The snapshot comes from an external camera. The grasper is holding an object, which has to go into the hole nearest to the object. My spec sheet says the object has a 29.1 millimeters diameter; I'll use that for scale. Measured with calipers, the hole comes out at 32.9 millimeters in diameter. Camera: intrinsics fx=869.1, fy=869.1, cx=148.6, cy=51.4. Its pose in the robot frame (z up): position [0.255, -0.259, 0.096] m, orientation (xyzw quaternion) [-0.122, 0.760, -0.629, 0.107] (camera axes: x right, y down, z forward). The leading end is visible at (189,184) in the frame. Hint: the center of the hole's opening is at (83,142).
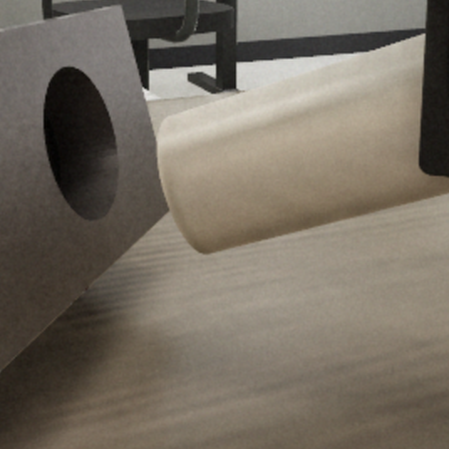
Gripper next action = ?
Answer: Swing the object's tail end 5° toward the bottom of the picture, pivoting on its leading end. Shift the object 12.6 mm toward the top of the picture and 5.0 mm nearer to the camera. Then slide it straight in.
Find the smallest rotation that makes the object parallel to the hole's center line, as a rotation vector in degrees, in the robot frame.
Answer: [0, -6, 0]
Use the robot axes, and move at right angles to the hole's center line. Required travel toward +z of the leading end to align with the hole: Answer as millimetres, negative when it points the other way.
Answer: 12.9
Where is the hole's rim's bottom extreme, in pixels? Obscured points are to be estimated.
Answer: (97,220)
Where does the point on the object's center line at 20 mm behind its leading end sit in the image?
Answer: (280,158)
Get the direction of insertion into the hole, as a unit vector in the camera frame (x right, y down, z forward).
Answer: [-0.91, 0.22, 0.35]
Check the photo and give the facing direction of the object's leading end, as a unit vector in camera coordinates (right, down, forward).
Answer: [-0.88, 0.31, 0.36]
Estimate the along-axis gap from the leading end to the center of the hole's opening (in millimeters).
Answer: 19.7
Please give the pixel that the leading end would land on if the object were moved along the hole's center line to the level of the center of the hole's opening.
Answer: (104,199)
